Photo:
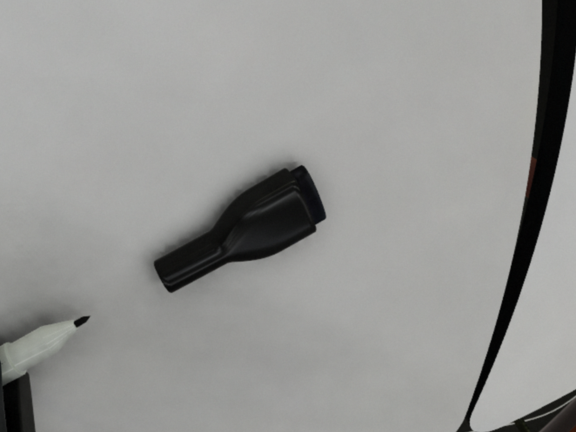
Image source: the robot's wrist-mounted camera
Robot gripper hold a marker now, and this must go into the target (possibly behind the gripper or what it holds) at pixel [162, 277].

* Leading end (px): (90, 315)
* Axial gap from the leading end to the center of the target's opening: 21.9 mm
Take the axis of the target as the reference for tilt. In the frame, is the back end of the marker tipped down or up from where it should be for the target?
down
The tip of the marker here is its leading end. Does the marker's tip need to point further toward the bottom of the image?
Yes
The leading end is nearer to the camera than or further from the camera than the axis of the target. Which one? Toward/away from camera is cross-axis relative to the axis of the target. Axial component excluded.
Nearer
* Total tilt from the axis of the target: 3°
